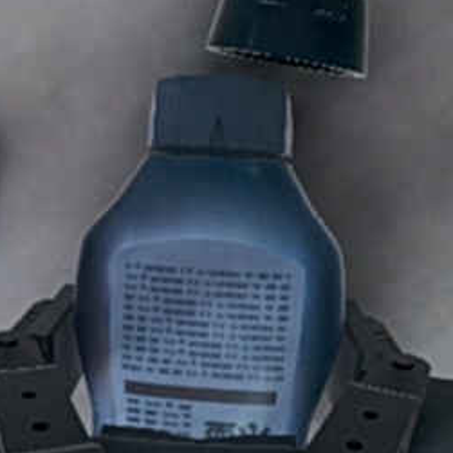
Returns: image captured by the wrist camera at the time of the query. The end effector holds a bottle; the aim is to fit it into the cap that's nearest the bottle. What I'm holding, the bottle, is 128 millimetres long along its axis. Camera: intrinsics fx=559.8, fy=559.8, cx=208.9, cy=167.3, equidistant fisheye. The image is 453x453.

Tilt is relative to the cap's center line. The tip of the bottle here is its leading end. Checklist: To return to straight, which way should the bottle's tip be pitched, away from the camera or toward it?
The tip should be pitched 12° toward the camera.
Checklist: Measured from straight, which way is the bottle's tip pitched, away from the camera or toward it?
The tip is pitched 12° away from the camera.
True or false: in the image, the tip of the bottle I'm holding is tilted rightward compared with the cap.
False
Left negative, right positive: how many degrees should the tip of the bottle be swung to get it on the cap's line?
7°
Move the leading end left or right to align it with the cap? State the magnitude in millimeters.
14 mm right
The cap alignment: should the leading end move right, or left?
Right
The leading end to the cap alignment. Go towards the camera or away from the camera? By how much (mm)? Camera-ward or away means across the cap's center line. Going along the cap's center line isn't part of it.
Unclear from this view: probably between 25 mm towards and 2 mm away. A closer look or another angle would help.
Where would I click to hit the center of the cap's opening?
(285, 61)
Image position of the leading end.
(222, 88)
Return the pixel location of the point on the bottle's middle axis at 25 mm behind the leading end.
(216, 189)
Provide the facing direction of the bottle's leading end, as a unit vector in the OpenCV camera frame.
[0.06, -1.00, 0.05]
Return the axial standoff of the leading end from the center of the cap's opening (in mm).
9
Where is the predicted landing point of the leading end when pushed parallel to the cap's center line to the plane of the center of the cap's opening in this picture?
(229, 52)
